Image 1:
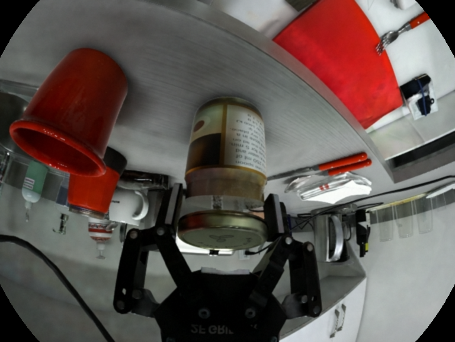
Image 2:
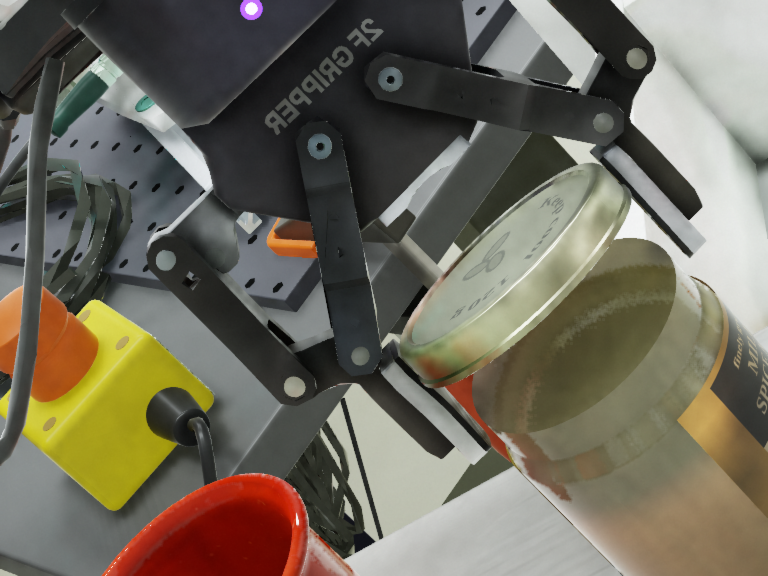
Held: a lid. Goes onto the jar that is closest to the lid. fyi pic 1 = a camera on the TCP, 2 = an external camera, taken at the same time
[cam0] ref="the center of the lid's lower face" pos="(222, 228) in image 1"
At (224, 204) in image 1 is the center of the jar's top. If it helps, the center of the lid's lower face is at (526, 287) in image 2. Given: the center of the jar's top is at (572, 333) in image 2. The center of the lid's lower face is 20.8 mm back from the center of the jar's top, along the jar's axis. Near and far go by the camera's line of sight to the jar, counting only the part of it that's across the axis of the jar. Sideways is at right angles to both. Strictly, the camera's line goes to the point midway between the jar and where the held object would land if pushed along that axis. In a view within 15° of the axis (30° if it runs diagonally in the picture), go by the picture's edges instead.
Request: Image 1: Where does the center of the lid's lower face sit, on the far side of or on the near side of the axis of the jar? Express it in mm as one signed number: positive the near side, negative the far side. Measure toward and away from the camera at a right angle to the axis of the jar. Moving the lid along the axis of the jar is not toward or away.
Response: -1
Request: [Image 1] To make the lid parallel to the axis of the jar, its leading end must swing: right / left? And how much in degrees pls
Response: right, 1°
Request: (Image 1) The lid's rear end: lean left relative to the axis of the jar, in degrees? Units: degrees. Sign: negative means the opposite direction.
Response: -1
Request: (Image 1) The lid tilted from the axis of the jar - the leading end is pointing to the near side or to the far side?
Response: far side
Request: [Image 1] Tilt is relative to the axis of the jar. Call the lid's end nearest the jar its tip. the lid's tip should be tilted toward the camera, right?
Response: yes
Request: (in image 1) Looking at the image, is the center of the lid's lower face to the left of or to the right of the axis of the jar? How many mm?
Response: 0 mm
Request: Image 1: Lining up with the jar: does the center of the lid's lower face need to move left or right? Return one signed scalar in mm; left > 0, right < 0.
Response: 0
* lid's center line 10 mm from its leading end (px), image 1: (222, 240)
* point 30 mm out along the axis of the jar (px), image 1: (222, 239)
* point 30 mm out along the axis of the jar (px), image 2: (506, 263)
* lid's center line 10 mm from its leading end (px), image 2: (500, 260)
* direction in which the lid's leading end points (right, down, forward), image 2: [0.68, 0.70, 0.20]
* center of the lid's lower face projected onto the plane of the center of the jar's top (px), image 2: (571, 335)
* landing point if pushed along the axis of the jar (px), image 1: (223, 204)
